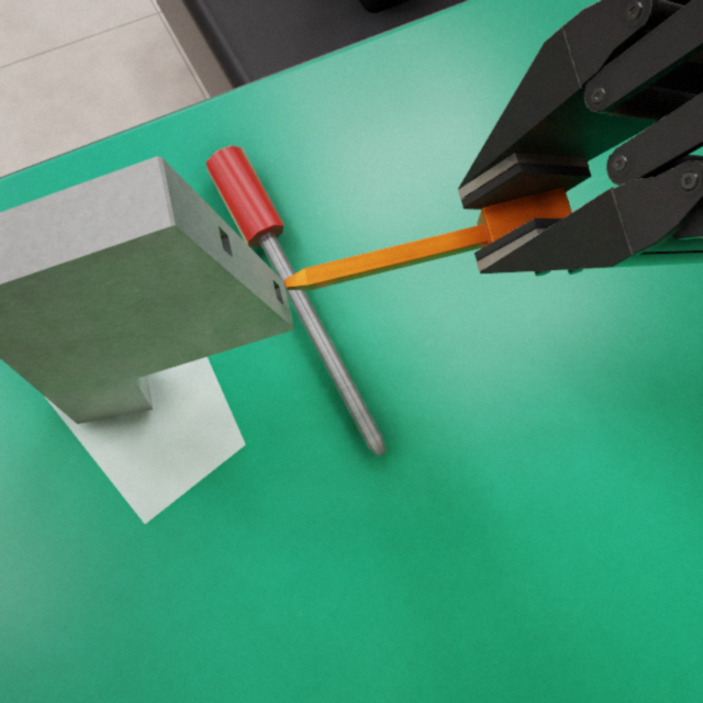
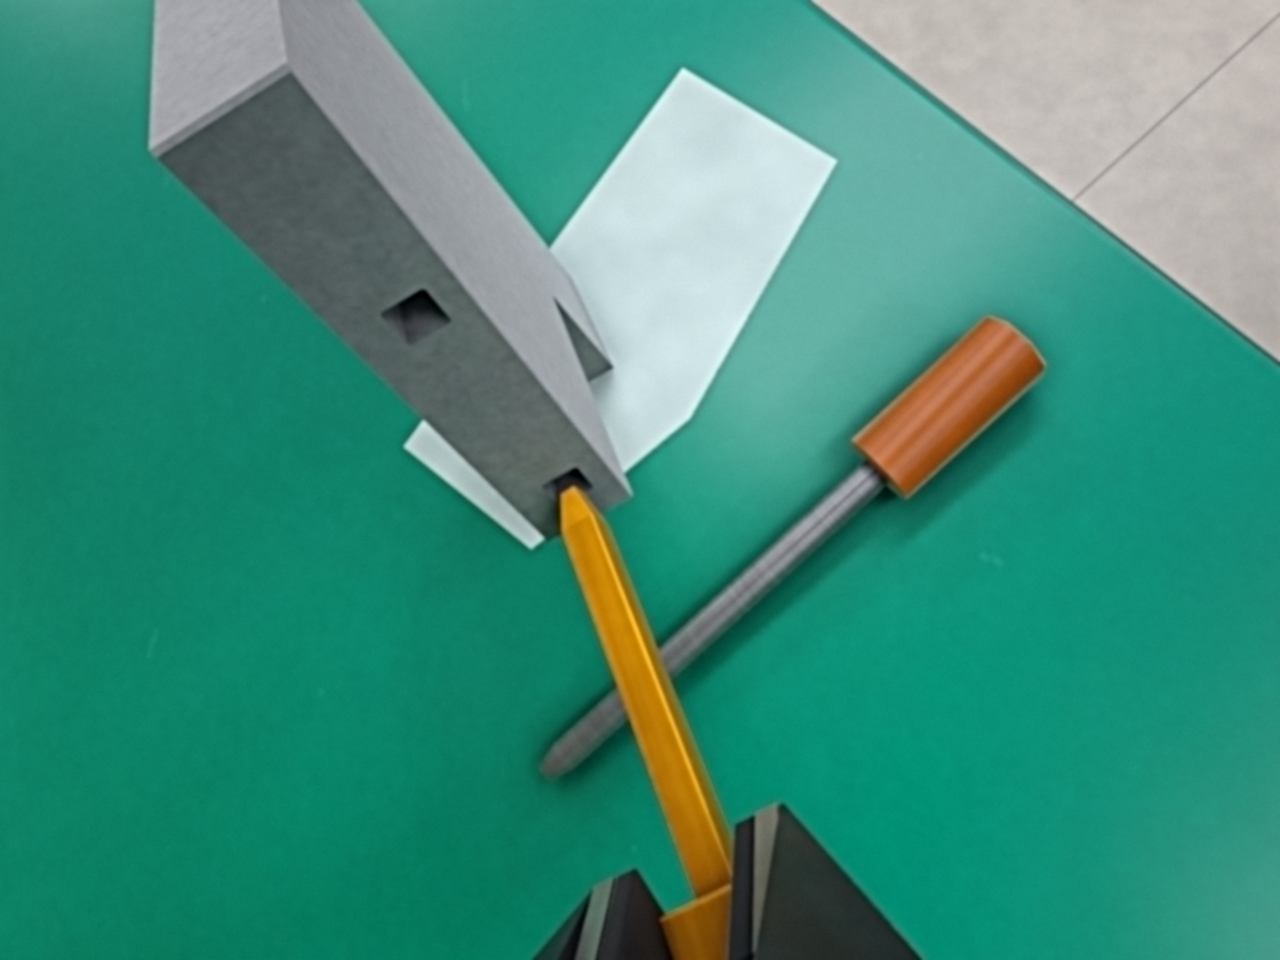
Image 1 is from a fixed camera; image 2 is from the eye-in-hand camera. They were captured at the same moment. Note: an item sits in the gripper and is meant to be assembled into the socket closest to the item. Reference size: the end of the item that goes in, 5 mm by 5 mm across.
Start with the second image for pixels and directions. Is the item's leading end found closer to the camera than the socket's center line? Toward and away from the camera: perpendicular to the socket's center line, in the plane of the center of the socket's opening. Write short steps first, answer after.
The second image: leading end at (571, 492), socket at (567, 486)
The first image: leading end at (285, 284), socket at (278, 292)
Let g be the gap along the axis, d the offset away from the second image's camera, and s the offset to the right in the second image
s ≈ 0.2 mm
In the second image it looks 0.9 mm out along the axis: 0.77 g + 0.63 d = 0.9
In the first image it looks 2.4 mm out along the axis: 0.98 g + 0.17 d + 0.13 s = 2.4
Solving: g = 2.8 mm, d = -1.9 mm
=> Yes

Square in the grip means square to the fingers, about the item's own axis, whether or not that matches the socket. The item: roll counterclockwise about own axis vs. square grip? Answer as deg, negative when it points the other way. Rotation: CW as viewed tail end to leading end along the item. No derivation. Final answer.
1

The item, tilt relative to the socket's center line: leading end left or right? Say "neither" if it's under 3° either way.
neither

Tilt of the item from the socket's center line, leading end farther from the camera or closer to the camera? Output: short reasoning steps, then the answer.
If it were straight, the item would be seen about 51° from end-on
It's seen about 59° from end-on
Its tail end leans 59 - 51 = 8° farther from the camera, so its leading end points closer to the camera
=> Closer

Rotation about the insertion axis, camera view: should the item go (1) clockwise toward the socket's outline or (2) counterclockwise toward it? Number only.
1
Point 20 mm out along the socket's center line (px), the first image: (349, 269)
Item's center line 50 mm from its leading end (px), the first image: (469, 239)
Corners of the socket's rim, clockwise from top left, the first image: (272, 279), (279, 286), (283, 305), (277, 299)
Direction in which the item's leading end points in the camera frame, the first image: [-0.97, 0.24, 0.01]
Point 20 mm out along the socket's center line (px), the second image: (607, 601)
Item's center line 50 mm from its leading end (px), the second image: (710, 856)
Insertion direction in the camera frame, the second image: [-0.30, -0.73, 0.62]
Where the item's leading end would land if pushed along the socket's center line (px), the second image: (565, 477)
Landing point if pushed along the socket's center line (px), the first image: (275, 288)
